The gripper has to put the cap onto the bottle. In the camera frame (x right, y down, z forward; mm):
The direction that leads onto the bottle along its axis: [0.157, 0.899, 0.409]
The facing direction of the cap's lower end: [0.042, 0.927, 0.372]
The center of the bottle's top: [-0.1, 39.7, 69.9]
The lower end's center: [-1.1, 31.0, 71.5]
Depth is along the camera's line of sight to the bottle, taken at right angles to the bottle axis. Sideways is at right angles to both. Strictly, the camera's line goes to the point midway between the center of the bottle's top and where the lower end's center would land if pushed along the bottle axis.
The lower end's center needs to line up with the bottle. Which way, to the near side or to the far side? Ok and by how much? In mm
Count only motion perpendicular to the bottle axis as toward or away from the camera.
Near side, 5 mm
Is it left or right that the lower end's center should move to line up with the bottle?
Left
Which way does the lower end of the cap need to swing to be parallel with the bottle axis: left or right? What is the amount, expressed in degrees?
Right, 7 degrees
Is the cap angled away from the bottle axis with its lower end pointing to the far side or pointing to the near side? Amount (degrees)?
Near side, 1 degree
